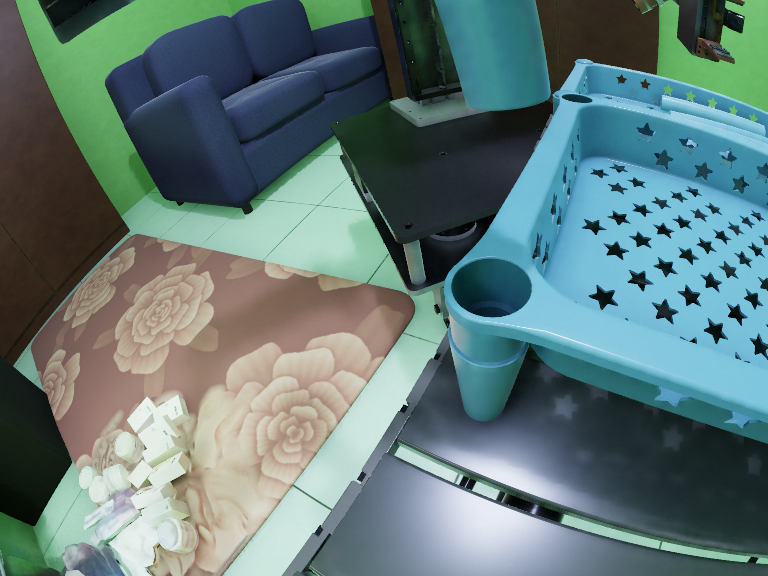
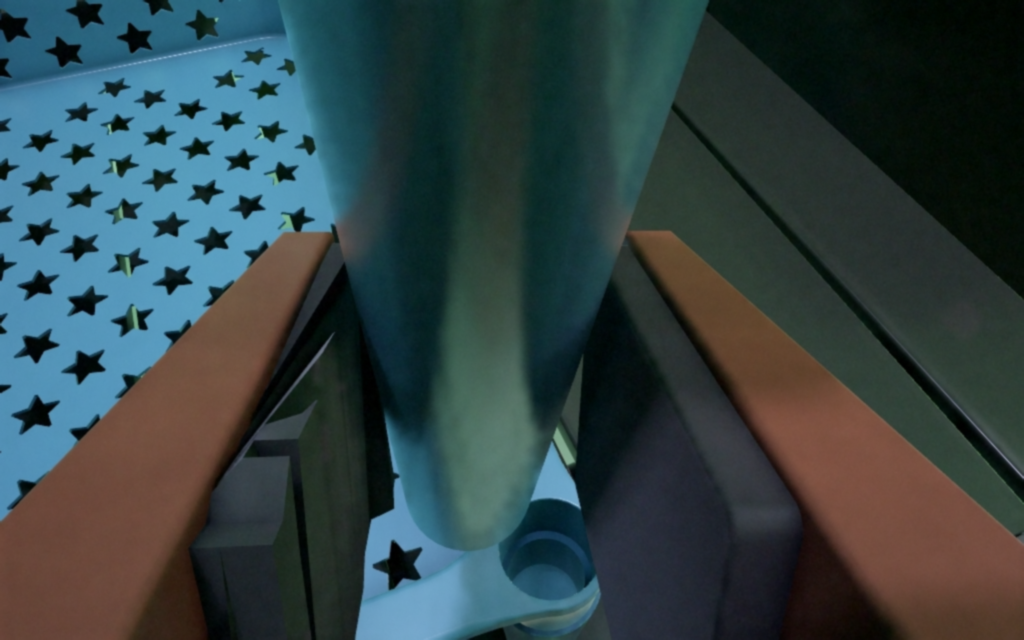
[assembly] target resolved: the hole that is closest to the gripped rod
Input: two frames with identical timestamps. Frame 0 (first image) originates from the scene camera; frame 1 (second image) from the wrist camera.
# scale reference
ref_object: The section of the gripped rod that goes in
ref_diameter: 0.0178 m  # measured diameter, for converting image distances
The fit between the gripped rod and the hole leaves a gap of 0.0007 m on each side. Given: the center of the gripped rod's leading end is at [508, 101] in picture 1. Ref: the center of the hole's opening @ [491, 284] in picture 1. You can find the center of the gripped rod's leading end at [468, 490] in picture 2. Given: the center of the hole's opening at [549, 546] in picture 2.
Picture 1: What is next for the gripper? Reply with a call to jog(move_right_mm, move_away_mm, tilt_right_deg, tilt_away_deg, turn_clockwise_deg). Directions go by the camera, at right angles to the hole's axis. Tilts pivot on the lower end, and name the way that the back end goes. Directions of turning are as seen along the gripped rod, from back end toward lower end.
jog(-4.1, -14.0, 7, -1, 0)
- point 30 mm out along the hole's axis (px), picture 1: [491, 170]
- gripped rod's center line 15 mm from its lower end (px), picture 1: [493, 30]
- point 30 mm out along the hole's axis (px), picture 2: [558, 480]
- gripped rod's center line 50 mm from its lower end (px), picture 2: [477, 301]
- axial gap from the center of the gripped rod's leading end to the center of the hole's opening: 39.1 mm
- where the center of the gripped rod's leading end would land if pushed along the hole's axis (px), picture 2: [478, 576]
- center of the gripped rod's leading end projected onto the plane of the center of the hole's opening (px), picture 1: [509, 246]
